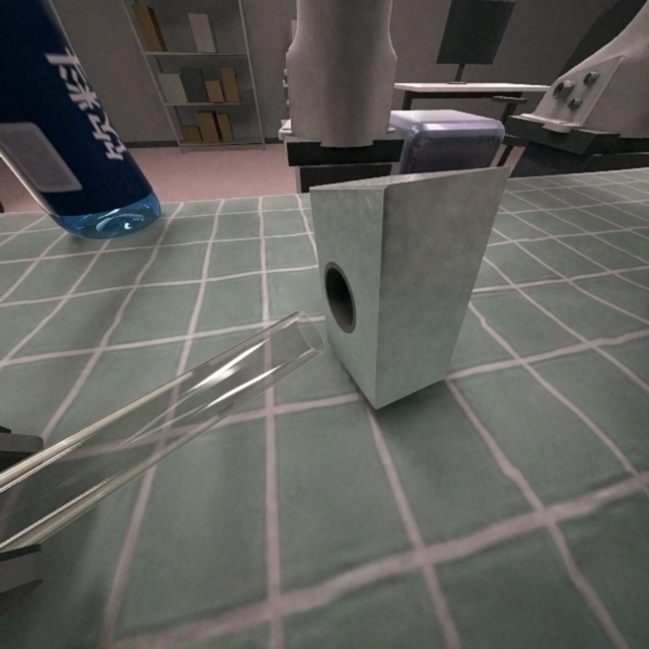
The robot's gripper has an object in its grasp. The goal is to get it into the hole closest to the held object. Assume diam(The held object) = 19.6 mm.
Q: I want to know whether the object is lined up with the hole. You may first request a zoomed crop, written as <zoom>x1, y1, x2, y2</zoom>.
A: <zoom>90, 110, 440, 460</zoom>
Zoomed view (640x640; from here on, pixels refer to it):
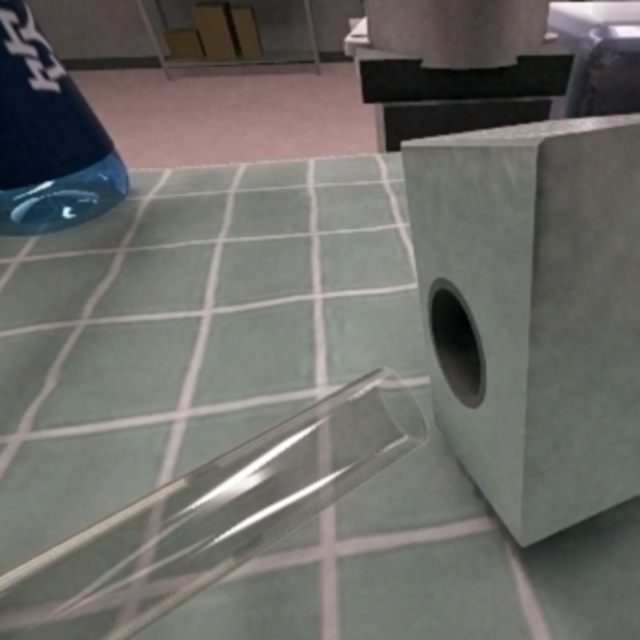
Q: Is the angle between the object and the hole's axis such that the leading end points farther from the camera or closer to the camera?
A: farther
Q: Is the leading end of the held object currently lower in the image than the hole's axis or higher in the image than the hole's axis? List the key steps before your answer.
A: Leading end at (402, 405), hole at (453, 345)
Gap along the axis ≈ 11.8 mm
Pushed straight in, it lands at (451, 389)
Its miss has a component of 41.2 px down in the image
Scale that way ≈ 4.7 px/mm
Offset = 41.2 / 4.7 = 8.8 mm
=> lower
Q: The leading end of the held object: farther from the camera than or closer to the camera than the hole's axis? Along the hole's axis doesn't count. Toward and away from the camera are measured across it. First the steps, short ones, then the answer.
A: Leading end at (402, 405), hole at (453, 345)
Gap along the axis ≈ 11.8 mm
Pushed straight in, it lands at (451, 389)
Its miss has a component of 14.7 px farther from the camera
Scale that way ≈ 1.56 px/mm
Offset = 14.7 / 1.56 = 9.4 mm
=> farther
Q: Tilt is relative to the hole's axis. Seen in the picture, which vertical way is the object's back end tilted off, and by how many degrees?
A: Down, 12°
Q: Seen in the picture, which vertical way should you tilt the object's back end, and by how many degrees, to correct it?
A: Up, 12°
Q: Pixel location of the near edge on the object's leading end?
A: (419, 400)
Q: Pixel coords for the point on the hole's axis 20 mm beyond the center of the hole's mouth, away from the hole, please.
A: (357, 373)
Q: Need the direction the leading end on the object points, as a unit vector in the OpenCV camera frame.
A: [0.78, -0.48, 0.41]
